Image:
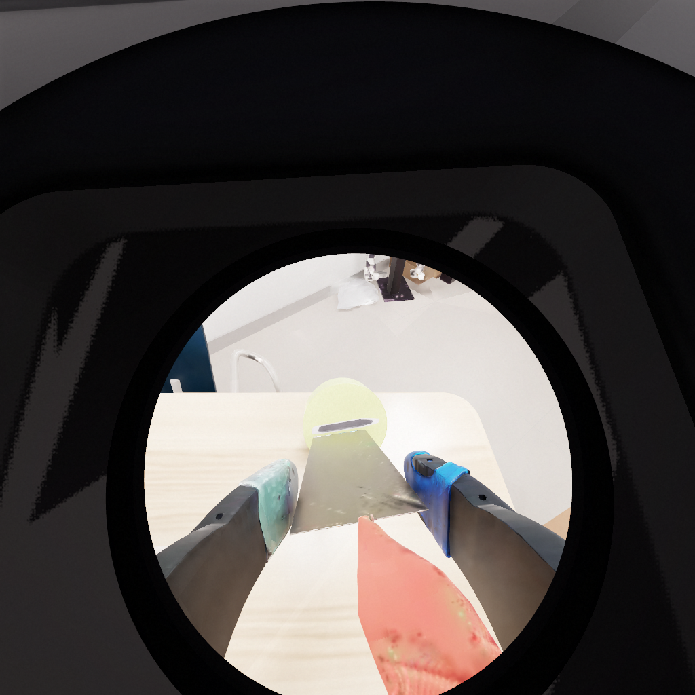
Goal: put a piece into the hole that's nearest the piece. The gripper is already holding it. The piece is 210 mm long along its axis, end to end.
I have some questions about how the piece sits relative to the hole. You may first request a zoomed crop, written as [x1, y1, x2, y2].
[190, 340, 460, 610]
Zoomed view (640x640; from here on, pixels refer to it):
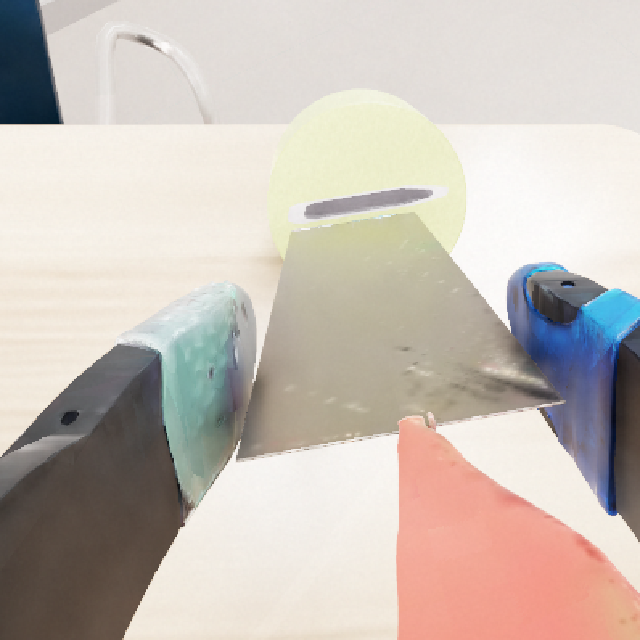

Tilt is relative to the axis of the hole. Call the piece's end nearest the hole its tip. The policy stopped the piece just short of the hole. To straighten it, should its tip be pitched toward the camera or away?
Its tip should be pitched toward the camera.

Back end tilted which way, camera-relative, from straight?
Toward the camera.

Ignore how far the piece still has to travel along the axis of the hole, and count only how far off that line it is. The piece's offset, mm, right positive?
-8 mm

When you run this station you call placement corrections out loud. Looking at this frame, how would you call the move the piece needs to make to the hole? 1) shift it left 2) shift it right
2
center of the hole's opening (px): (368, 202)
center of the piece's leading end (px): (353, 221)
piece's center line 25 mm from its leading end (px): (358, 235)
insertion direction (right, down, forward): [-0.11, -0.02, 0.99]
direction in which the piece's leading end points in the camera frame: [-0.10, 0.12, 0.99]
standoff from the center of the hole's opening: 20 mm
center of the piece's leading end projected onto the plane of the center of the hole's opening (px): (348, 205)
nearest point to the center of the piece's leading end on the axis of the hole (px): (374, 217)
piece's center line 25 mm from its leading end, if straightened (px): (359, 246)
